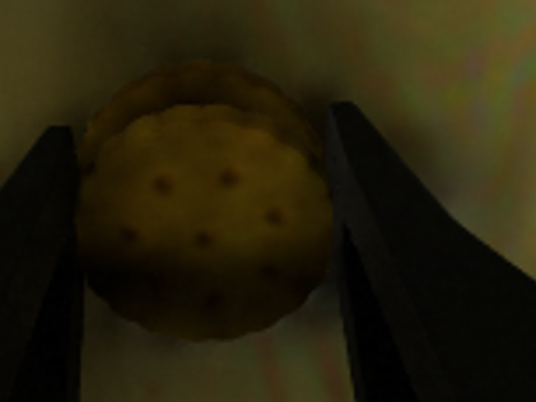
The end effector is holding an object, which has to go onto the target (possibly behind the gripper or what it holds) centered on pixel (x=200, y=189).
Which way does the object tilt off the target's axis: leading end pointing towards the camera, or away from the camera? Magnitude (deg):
towards, 6 degrees
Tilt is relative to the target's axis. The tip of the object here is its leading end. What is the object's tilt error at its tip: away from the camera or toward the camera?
The tip is off by 6° toward the camera.
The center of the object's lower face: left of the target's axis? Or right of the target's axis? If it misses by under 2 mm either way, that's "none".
none
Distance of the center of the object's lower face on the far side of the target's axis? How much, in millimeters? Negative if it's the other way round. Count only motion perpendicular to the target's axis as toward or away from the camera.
2.6
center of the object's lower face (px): (204, 217)
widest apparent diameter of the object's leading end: 260 px
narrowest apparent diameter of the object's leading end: 222 px
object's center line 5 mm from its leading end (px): (206, 236)
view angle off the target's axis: 22 degrees
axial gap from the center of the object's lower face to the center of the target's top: 3.7 mm
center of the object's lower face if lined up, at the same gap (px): (200, 199)
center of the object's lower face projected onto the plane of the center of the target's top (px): (204, 207)
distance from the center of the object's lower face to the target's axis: 2.6 mm
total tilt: 6 degrees
